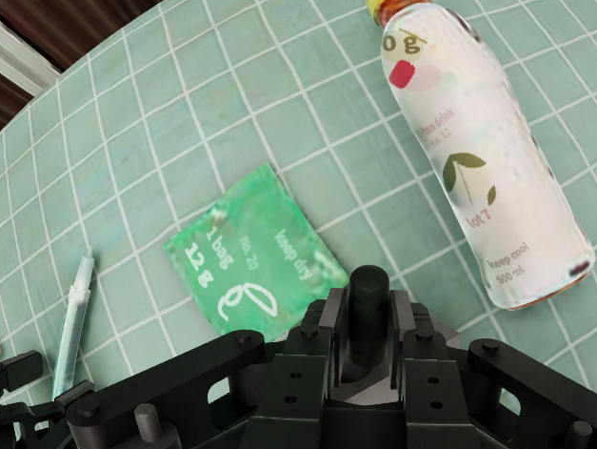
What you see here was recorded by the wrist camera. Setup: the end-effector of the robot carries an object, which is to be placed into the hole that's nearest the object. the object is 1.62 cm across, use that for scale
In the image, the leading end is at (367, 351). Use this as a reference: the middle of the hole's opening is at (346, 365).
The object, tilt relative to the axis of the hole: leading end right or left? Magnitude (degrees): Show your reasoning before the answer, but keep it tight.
Leading end at (367, 351)
30 mm back along its center line: (368, 301)
If it were straight, that would be at (366, 289)
The difference has a component of 1.0 px right
At about 2.68 px/mm, that's 1.0 / 2.68 = 0.4 mm
Its back end leans asin(0.4 / 30) = 1° that way, so its leading end points left
Answer: Left, 1 degree
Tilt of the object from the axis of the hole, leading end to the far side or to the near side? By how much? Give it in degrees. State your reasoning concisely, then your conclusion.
Leading end at (367, 351)
30 mm back along its center line: (368, 301)
If it were straight, that would be at (366, 289)
The difference has a component of 9.5 px to the near side
At about 1.36 px/mm, that's 9.5 / 1.36 = 7.0 mm
Its back end leans asin(7.0 / 30) = 13° that way, so its leading end points to the far side
Answer: Far side, 13 degrees
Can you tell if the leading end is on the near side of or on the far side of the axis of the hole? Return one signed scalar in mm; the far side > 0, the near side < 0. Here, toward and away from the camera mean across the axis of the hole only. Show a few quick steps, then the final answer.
Leading end at (367, 351), hole at (346, 365)
Gap along the axis ≈ 6.0 mm
Pushed straight in, it lands at (367, 362)
Its miss has a component of 2.4 px to the far side
Scale that way ≈ 1.5 px/mm
Offset = 2.4 / 1.5 = 1.6 mm
Answer: +1.6
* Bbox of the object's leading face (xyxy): [347, 337, 386, 367]
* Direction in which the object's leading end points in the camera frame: [0.00, 0.80, 0.60]
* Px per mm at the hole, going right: 2.4
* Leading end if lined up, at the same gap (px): (345, 354)
